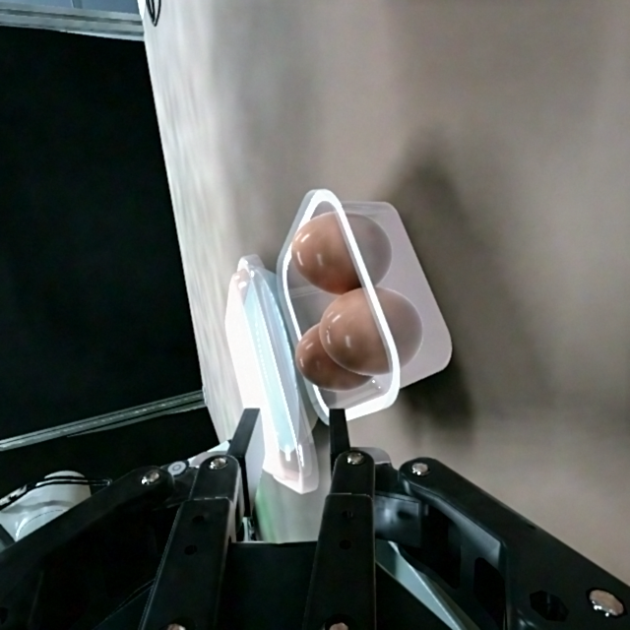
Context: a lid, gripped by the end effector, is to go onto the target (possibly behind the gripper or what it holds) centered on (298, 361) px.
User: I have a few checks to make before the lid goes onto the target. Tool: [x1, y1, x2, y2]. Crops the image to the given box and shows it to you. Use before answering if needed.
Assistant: [60, 180, 430, 550]
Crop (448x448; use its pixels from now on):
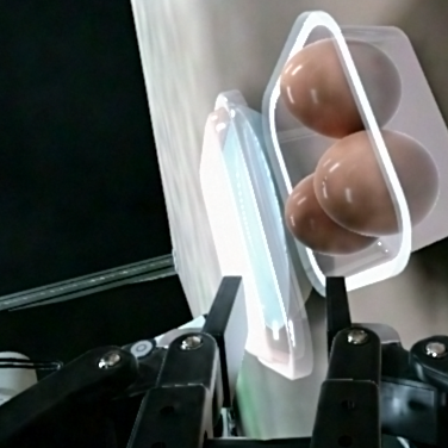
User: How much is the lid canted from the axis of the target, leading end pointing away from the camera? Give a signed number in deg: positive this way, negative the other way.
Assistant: -4
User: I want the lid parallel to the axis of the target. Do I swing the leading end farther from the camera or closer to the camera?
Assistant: farther
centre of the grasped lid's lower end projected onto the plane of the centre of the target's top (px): (292, 227)
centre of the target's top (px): (288, 219)
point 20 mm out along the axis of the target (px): (243, 230)
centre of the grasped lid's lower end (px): (255, 237)
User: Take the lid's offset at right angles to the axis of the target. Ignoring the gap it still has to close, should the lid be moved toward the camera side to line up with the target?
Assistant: No
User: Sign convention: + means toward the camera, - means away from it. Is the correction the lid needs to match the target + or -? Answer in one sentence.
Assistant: The correction is -.
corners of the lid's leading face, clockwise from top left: (238, 65), (325, 384), (266, 357), (217, 158)
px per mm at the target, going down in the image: 2.3
